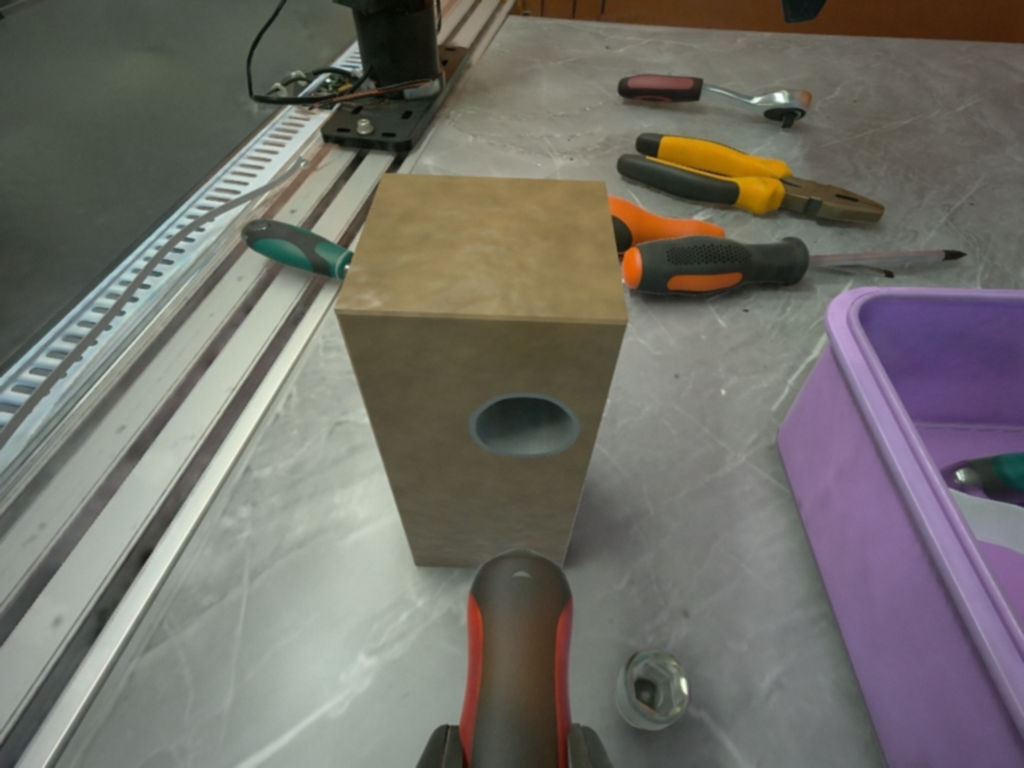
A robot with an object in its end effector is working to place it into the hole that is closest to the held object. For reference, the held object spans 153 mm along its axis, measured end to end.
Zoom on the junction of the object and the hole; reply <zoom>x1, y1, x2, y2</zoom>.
<zoom>170, 228, 710, 768</zoom>
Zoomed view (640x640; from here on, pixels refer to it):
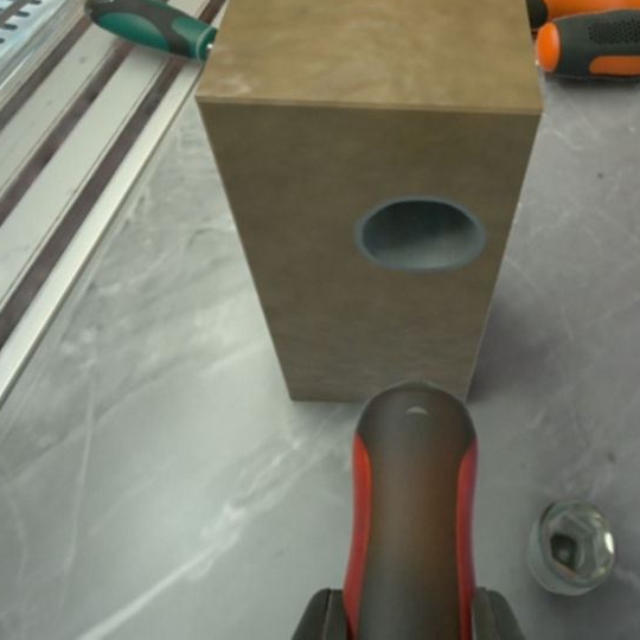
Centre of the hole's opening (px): (420, 237)
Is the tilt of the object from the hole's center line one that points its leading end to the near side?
Yes
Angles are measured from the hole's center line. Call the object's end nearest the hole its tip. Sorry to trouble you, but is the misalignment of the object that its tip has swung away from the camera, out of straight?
No
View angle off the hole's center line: 55 degrees
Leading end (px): (417, 387)
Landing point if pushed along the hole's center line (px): (419, 244)
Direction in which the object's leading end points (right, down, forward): [0.05, -0.83, 0.56]
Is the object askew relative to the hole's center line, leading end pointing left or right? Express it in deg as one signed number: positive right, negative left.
1
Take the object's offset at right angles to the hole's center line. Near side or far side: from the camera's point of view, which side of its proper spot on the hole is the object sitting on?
Far side
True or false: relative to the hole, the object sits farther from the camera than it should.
True
